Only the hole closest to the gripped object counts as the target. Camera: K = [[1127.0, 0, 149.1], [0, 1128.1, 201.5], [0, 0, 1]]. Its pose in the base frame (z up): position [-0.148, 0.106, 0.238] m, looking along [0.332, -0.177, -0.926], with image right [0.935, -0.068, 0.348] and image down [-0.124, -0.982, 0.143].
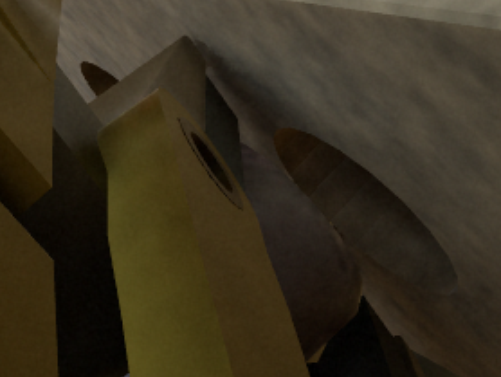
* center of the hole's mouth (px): (362, 212)
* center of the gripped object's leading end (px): (285, 218)
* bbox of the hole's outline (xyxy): [274, 128, 457, 294]
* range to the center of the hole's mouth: 14.3 cm
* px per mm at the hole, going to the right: 8.1
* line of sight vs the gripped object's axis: 75 deg
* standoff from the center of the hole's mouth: 7 mm
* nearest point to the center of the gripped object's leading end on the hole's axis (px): (323, 254)
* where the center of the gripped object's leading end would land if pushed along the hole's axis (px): (324, 176)
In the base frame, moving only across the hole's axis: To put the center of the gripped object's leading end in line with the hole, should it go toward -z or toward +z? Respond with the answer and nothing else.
+z
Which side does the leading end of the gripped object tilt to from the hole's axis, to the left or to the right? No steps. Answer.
right
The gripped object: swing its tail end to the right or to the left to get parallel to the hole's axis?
right
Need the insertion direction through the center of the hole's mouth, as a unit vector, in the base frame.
[0.78, 0.63, 0.00]
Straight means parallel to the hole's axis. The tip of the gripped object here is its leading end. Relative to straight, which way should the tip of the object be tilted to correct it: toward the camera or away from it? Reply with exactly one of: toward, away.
toward
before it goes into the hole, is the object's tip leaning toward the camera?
no
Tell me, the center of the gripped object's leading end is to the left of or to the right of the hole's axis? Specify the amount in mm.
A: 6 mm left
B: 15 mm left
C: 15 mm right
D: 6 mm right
A
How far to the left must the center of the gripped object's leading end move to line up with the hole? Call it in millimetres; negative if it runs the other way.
-6
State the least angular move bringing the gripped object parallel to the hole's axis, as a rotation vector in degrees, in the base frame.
[0, 0, 5]
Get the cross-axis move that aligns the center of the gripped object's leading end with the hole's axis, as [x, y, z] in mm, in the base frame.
[3.7, -4.6, 2.5]
